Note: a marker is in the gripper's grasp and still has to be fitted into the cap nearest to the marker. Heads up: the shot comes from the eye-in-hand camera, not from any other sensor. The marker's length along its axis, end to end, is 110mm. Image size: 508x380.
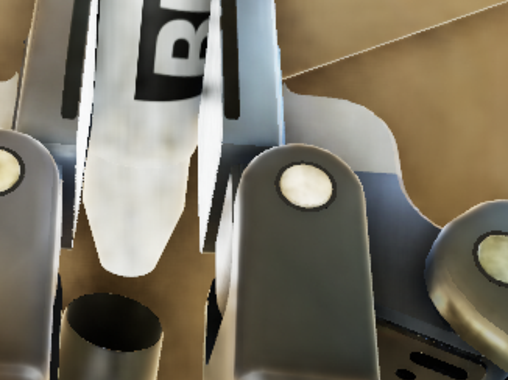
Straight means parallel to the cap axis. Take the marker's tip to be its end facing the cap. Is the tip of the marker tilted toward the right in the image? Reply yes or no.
yes
